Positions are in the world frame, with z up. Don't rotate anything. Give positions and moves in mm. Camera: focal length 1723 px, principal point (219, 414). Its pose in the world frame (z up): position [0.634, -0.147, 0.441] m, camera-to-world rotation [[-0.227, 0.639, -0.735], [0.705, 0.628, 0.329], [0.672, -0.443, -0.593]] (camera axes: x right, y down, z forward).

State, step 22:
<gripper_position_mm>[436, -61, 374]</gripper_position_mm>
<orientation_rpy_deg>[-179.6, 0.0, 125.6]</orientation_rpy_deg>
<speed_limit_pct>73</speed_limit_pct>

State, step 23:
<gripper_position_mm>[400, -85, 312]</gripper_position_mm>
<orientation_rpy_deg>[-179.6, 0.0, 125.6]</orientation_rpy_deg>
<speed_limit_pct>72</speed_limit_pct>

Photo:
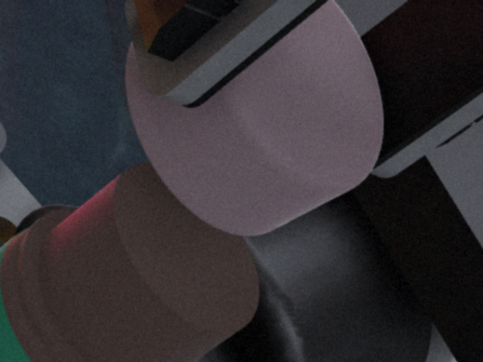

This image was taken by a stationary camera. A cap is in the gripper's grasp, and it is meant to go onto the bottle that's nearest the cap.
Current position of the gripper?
[400, -85, 312]
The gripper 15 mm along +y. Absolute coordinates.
[400, -70, 312]
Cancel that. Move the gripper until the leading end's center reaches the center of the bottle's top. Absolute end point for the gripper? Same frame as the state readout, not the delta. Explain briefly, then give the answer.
Now at [400, -85, 312]
Move by [14, 9, -11]
x: 400 + 14 = 414
y: -85 + 9 = -76
z: 312 - 11 = 301
So: [414, -76, 301]
